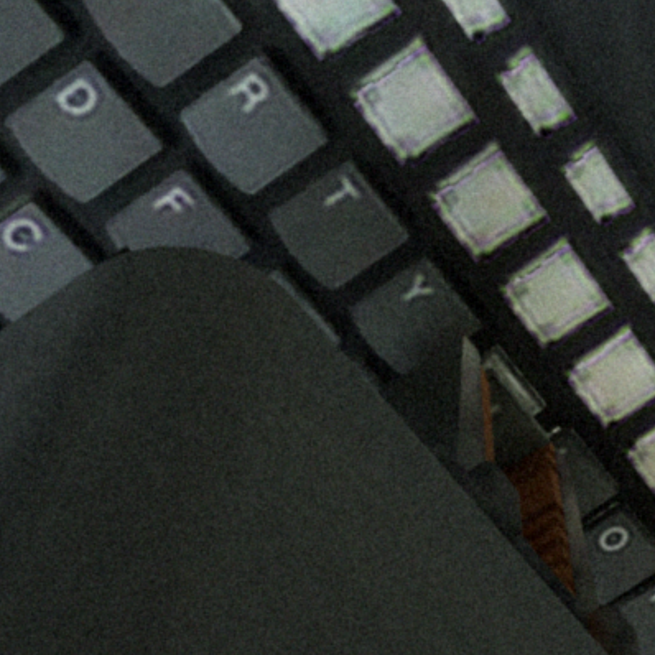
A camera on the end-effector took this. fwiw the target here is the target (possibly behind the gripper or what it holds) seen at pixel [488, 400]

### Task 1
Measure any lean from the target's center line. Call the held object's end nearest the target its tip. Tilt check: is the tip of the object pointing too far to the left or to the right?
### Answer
right

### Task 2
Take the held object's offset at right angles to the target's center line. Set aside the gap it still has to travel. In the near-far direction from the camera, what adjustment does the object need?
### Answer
Move it farther from the camera.

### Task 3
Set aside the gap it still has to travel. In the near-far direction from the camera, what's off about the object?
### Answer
It's too near the camera.

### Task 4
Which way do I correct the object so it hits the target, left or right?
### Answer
right

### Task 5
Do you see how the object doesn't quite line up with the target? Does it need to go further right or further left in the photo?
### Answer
It needs to go further right.

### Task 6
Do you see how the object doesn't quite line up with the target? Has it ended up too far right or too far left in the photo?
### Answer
It's ended up too far left.
